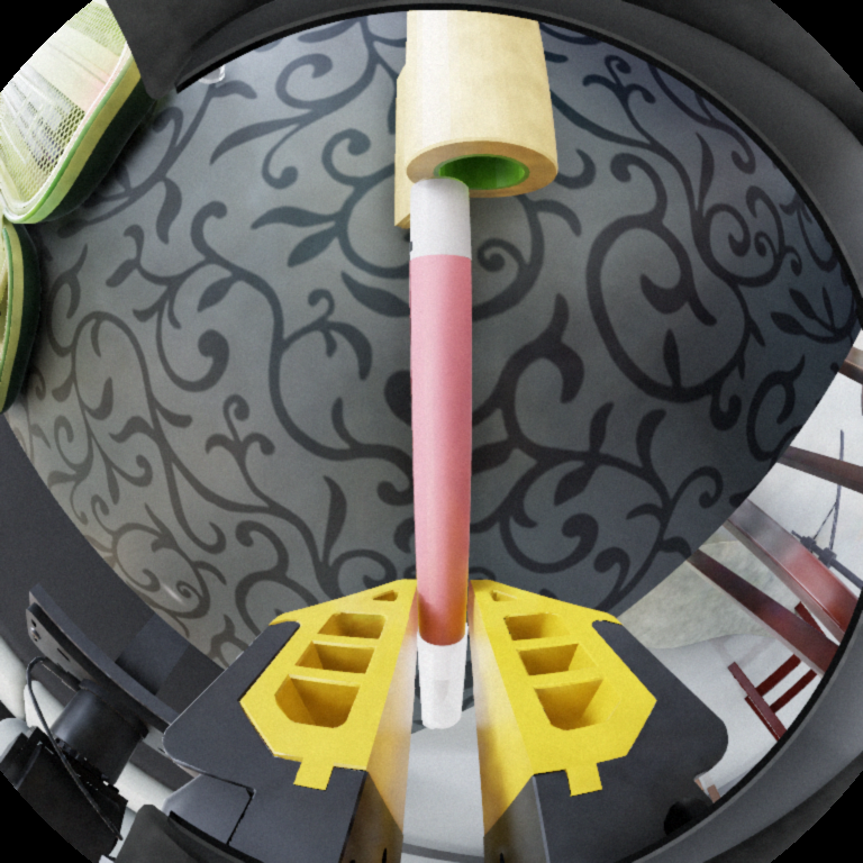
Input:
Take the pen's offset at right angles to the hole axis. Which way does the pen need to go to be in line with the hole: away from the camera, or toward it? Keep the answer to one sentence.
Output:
It needs to go toward the camera.

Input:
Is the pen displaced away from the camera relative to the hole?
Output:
Yes

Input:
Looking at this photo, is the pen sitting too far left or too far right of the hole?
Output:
It's sitting too far left.

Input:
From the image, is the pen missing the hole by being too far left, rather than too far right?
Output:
Yes

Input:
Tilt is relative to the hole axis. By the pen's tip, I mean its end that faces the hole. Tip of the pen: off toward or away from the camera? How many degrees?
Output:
Away, 2°
